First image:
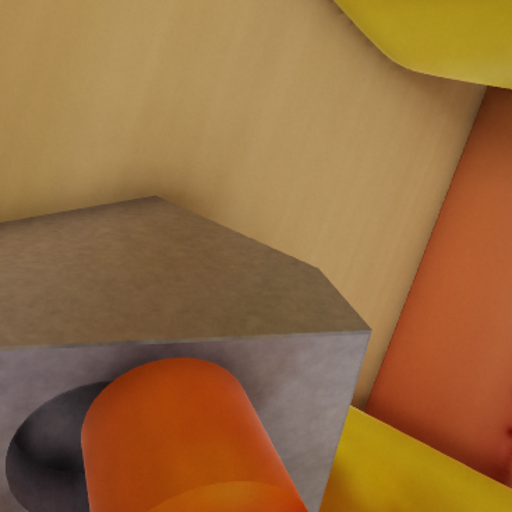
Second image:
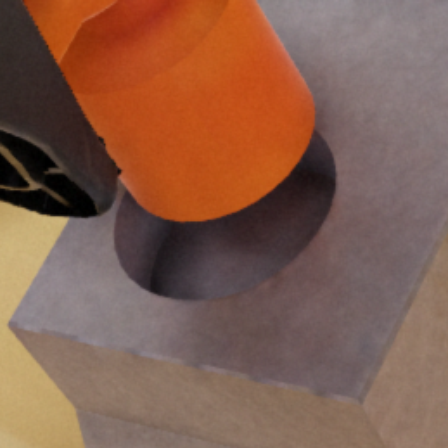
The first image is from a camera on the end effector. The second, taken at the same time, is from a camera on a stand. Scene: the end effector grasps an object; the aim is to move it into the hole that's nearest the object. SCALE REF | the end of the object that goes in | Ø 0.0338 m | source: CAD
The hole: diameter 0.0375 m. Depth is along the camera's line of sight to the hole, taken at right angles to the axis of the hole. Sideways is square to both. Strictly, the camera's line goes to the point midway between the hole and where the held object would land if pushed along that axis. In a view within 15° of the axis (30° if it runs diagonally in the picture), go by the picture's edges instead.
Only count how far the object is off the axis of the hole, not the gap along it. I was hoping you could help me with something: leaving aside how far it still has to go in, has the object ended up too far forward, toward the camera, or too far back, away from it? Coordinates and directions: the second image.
back
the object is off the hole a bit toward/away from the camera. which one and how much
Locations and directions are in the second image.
away, 13 mm
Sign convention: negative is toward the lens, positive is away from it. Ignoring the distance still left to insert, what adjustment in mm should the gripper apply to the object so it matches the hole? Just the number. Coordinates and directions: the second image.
-13
